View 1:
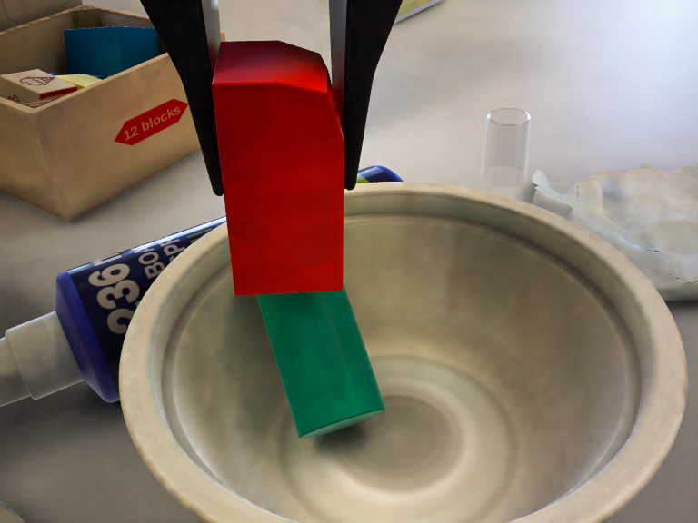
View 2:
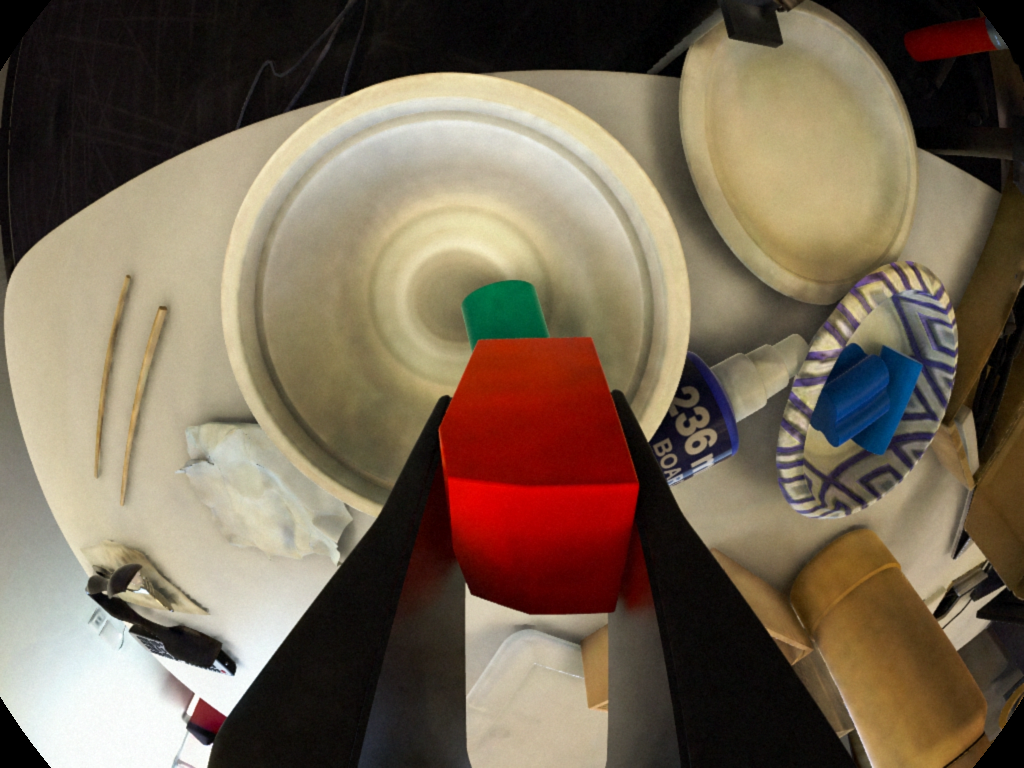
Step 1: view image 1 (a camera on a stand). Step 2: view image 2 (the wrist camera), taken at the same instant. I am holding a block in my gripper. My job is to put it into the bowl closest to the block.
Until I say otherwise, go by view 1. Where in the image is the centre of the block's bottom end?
[288, 262]
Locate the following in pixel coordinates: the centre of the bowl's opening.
[395, 317]
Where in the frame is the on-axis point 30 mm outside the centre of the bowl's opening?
[394, 230]
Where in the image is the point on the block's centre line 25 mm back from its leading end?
[284, 185]
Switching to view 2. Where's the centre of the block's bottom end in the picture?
[536, 389]
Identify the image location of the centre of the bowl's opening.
[433, 340]
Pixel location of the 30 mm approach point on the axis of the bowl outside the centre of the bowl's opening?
[410, 380]
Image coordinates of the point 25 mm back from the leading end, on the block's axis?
[534, 440]
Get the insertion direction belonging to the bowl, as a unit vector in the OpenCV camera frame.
[0.01, -0.41, 0.91]
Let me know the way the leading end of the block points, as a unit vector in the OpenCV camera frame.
[0.07, -0.42, 0.91]
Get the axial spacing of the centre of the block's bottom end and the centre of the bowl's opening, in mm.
15.4
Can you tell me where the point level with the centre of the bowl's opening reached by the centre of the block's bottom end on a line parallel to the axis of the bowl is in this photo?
[533, 368]
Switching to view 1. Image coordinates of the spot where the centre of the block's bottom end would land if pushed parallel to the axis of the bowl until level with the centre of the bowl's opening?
[293, 304]
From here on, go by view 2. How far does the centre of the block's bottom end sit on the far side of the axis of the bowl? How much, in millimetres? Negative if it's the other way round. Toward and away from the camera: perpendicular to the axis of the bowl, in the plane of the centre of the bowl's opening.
2.3
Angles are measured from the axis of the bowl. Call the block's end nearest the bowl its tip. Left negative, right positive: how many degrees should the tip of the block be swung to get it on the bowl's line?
-3°
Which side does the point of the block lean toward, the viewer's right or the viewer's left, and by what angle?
The viewer's right, 3°
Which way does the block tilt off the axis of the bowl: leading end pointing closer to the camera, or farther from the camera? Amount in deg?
2 degrees closer
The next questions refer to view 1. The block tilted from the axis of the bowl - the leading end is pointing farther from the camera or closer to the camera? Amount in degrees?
1 degree closer
